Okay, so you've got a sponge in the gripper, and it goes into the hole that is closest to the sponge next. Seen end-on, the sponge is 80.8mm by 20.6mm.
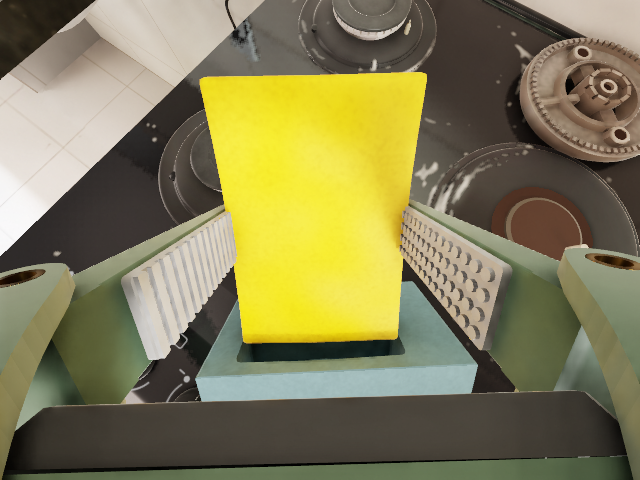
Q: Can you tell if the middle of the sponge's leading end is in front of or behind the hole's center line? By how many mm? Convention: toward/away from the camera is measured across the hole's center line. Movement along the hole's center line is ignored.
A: 5.4 mm behind
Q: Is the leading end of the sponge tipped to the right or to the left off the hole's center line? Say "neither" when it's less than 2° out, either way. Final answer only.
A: neither
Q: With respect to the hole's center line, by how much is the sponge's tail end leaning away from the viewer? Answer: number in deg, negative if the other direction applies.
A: 0
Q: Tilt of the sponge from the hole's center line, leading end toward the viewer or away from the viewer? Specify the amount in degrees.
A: 0°
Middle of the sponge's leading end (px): (320, 330)
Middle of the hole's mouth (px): (320, 341)
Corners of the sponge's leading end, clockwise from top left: (252, 320), (387, 316), (398, 341), (242, 345)
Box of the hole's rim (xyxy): [234, 322, 408, 364]
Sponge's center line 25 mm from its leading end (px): (319, 291)
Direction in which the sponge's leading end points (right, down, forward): [0.02, 0.94, 0.34]
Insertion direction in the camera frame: [0.04, 0.94, 0.34]
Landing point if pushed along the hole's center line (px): (320, 334)
